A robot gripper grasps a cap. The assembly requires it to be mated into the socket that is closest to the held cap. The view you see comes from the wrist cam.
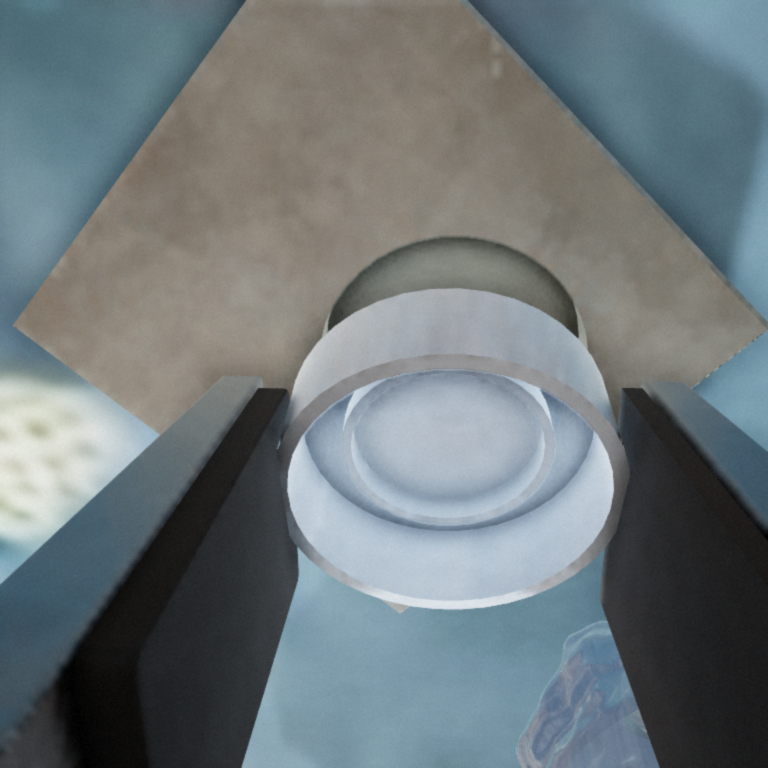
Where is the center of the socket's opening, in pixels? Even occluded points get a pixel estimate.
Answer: [451, 367]

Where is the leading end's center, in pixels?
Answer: [446, 420]

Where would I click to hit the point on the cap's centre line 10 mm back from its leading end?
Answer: [447, 485]

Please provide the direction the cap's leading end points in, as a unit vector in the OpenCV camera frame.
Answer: [0.06, -0.60, 0.80]

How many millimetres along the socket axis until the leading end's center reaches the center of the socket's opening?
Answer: 18.8 mm

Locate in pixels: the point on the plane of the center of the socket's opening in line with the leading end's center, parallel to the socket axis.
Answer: [445, 351]

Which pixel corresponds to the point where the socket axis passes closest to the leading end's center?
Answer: [454, 438]

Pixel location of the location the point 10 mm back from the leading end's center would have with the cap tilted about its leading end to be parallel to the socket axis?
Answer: [447, 470]

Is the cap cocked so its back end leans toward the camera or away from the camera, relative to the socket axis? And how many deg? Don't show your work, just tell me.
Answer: away, 10 deg

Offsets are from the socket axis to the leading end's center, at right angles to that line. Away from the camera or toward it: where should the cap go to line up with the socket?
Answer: Away from it

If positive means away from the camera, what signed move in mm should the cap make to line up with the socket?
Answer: +2.3 mm
